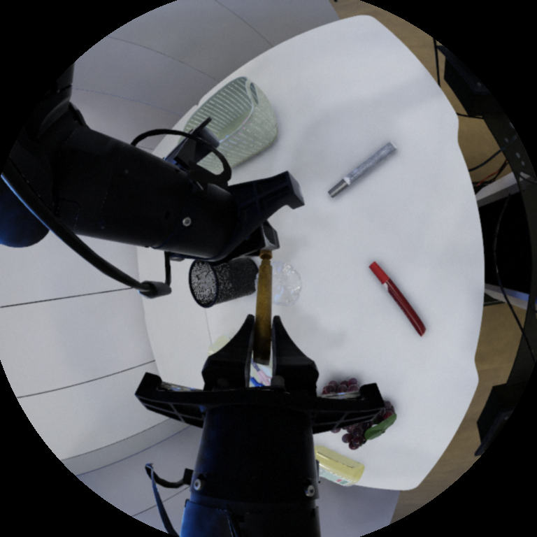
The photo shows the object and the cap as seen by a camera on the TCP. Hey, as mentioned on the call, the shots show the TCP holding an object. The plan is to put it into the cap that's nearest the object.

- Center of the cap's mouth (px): x=265, y=256
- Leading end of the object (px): x=266, y=258
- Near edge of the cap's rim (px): x=266, y=253
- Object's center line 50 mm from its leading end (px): x=264, y=298
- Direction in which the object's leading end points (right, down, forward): [0.03, -0.77, 0.64]
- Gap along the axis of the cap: 2.5 mm
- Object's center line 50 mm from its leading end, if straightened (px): x=264, y=302
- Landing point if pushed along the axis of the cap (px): x=266, y=256
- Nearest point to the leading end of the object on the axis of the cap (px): x=265, y=258
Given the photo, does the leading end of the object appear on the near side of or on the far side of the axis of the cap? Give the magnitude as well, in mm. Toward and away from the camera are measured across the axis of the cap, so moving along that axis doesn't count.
Near side, 0.4 mm
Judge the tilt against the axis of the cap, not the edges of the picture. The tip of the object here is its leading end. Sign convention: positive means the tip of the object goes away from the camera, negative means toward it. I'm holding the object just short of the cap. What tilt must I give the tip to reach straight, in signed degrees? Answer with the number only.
-10
